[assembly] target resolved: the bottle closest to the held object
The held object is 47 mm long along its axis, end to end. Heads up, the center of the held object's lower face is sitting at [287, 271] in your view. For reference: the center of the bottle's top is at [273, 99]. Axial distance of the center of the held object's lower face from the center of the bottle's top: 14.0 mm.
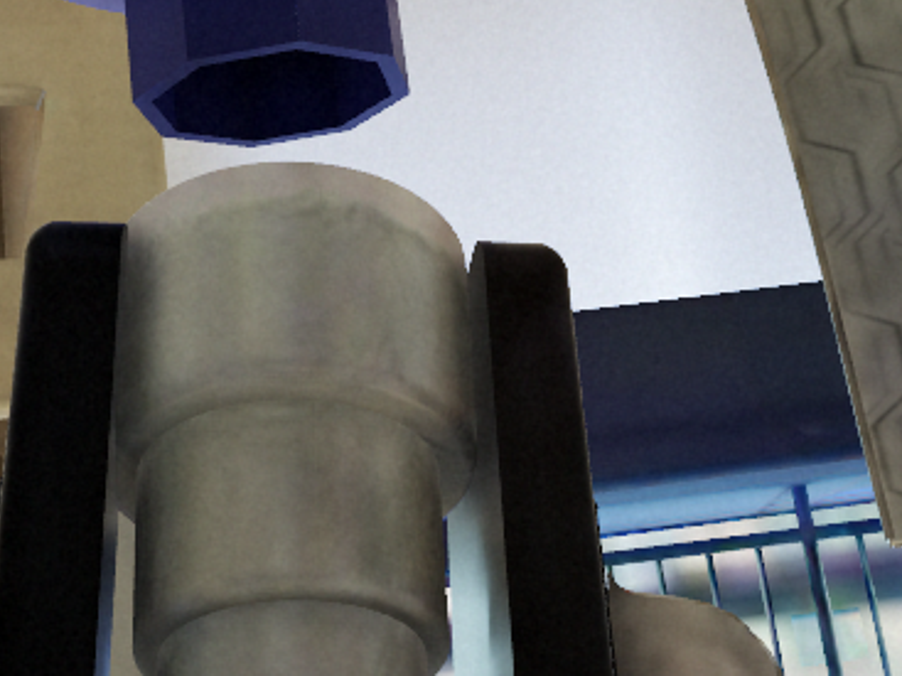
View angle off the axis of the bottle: 69 deg
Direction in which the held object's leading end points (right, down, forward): [-0.03, -0.75, 0.66]
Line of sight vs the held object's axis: 54 deg
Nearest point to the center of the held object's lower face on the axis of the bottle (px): [291, 269]
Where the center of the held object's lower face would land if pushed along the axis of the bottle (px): [269, 101]
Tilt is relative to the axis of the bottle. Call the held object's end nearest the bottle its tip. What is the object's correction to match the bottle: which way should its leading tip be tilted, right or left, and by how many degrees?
Left, 5 degrees
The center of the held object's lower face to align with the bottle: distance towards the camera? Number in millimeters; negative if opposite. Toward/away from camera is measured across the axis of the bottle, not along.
0
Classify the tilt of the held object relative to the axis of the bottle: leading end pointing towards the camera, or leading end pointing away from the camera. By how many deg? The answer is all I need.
21 deg away
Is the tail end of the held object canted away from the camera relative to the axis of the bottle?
No
